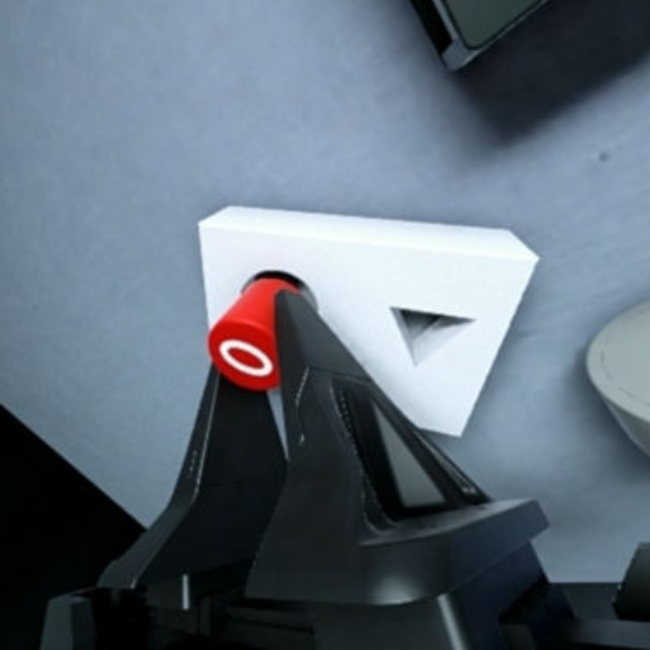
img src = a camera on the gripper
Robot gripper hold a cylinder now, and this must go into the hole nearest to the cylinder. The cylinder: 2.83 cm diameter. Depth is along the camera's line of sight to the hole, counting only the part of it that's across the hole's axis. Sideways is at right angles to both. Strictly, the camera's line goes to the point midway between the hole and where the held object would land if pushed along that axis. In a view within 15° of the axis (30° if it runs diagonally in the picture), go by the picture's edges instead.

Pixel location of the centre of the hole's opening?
(277, 307)
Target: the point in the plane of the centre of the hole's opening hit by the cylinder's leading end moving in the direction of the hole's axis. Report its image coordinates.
(278, 307)
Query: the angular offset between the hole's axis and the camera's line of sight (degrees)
33.8 degrees
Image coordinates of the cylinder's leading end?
(276, 311)
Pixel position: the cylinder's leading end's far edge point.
(262, 334)
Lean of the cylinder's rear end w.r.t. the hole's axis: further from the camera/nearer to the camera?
Further
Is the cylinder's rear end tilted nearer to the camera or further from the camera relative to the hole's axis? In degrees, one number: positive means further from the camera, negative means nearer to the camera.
3.9
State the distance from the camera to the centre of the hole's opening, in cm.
12.7 cm
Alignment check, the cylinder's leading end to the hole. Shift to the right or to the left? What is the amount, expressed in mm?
Left, 0.2 mm
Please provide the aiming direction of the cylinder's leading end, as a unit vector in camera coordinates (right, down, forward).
[0.35, -0.50, 0.79]
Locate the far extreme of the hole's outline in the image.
(261, 334)
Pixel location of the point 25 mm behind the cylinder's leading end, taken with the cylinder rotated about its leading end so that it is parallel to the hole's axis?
(254, 349)
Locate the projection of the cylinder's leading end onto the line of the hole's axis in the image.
(275, 311)
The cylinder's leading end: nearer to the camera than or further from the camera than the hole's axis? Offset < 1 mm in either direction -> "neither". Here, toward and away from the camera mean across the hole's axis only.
neither
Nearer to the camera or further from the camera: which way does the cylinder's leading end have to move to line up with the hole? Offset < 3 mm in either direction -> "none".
none
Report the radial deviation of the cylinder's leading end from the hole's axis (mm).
0.4 mm
